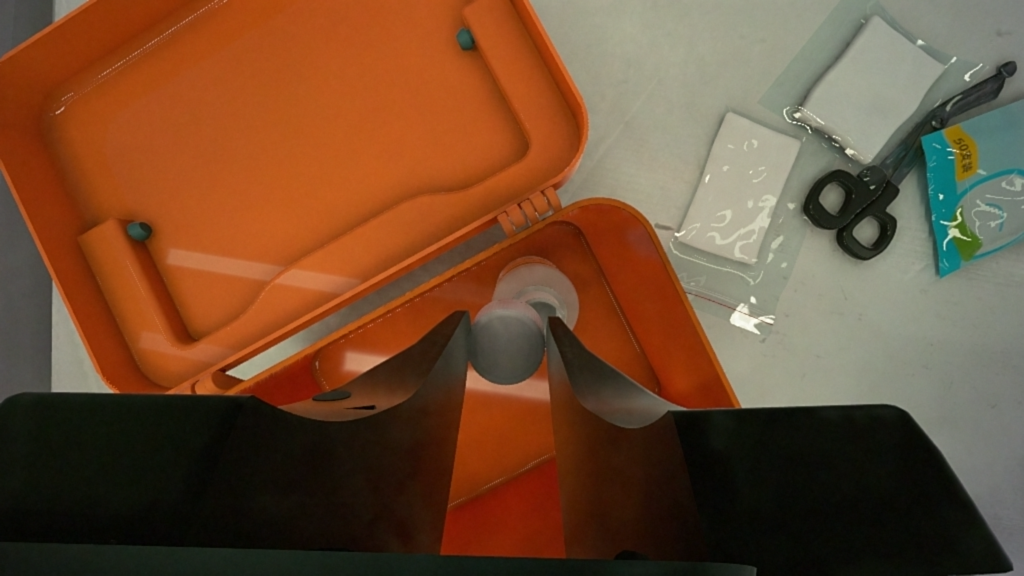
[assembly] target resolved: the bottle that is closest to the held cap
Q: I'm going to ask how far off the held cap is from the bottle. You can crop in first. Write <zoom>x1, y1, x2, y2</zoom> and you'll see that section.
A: <zoom>420, 240, 600, 420</zoom>
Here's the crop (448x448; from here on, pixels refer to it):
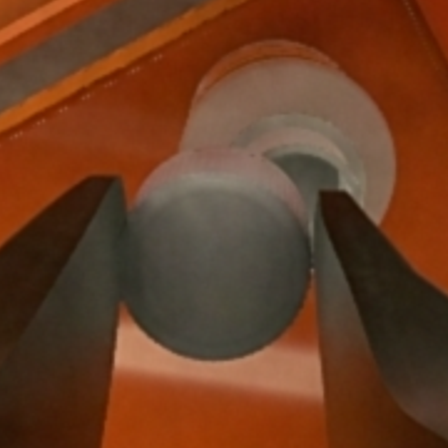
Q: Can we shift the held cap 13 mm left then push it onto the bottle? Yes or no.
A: No. That move goes the wrong way. Shift the held cap 13 mm right. Then guide it straight on.
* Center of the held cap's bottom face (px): [218, 234]
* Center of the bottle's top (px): [297, 208]
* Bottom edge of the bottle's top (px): [296, 273]
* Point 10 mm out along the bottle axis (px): [301, 222]
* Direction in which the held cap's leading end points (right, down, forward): [0.03, -0.13, 0.99]
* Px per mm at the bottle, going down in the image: 5.7
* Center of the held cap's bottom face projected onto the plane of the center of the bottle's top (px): [219, 207]
